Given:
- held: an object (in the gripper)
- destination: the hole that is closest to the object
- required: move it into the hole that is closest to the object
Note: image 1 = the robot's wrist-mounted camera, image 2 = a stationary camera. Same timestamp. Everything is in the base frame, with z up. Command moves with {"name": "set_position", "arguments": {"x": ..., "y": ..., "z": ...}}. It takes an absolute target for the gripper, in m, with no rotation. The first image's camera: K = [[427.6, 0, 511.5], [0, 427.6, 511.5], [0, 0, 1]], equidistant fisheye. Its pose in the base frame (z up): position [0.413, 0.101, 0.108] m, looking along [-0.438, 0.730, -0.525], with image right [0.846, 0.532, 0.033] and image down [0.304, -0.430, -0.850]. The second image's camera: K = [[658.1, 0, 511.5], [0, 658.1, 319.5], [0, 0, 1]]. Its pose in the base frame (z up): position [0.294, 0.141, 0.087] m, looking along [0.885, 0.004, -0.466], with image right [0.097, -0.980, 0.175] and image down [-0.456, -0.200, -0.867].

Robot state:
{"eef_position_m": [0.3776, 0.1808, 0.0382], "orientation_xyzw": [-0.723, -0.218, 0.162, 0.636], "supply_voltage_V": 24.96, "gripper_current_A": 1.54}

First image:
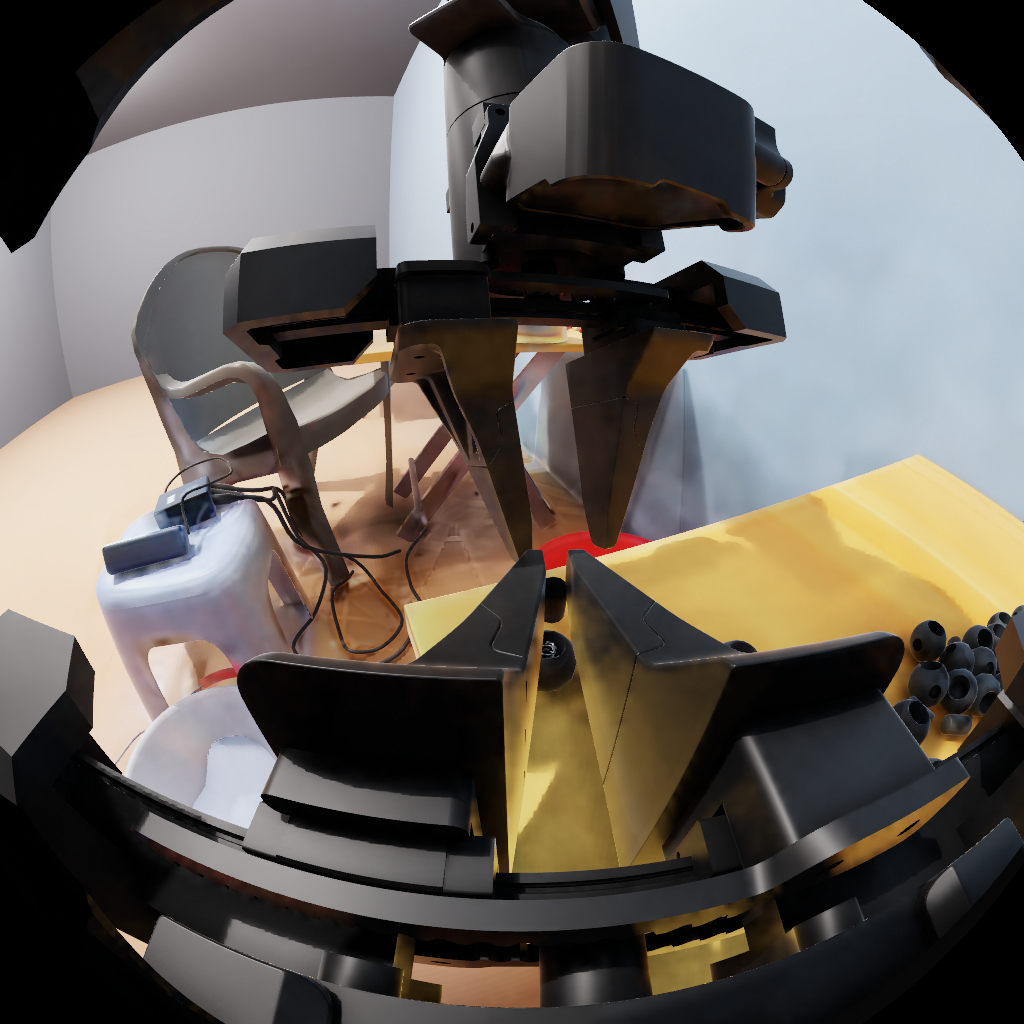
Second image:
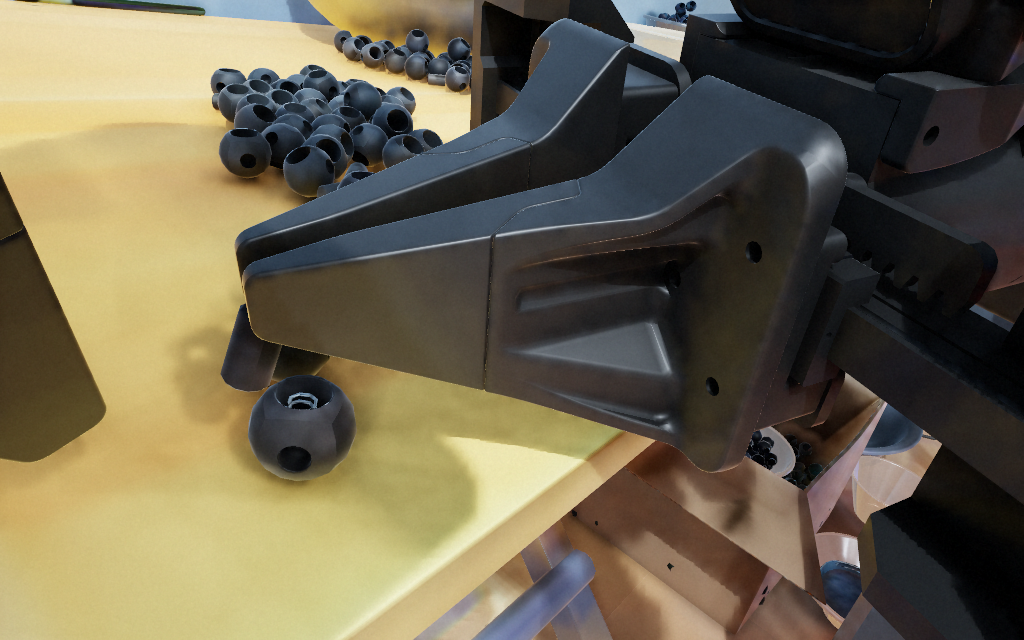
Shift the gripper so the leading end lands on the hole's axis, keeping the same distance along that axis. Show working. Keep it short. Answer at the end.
Now at [0.3776, 0.1808, 0.0382]
Move by [0.0040, -0.0083, 0.0000]
x: 0.3776 + 0.0040 = 0.3816
y: 0.1808 - 0.0083 = 0.1725
z: 0.0382 + 0.0000 = 0.0382
=> {"name": "set_position", "arguments": {"x": 0.3816, "y": 0.1725, "z": 0.0382}}
